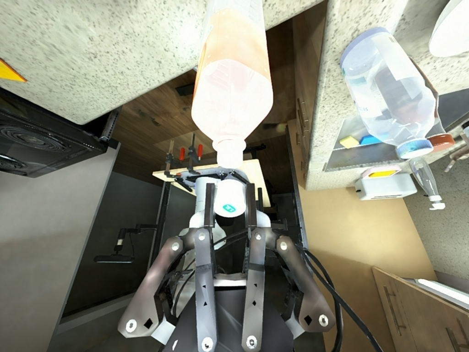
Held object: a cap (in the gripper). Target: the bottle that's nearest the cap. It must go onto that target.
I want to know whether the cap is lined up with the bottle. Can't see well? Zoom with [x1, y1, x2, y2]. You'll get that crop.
[170, 120, 270, 220]
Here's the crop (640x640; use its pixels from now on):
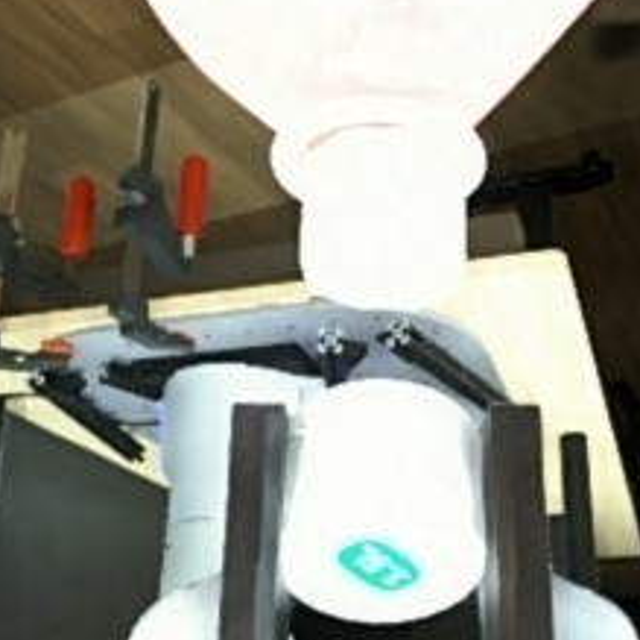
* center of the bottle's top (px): (384, 274)
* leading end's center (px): (381, 451)
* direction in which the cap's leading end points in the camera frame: [-0.02, -0.66, 0.75]
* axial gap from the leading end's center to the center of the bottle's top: 23.0 mm
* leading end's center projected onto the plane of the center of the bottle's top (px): (383, 315)
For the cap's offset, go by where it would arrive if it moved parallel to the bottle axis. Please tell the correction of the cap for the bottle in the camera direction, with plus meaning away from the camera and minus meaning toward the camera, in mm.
-15.1 mm
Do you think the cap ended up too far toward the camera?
No
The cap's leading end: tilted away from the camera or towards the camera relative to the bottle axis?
away
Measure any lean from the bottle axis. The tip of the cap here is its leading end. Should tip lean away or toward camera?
toward
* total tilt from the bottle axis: 27.0 deg
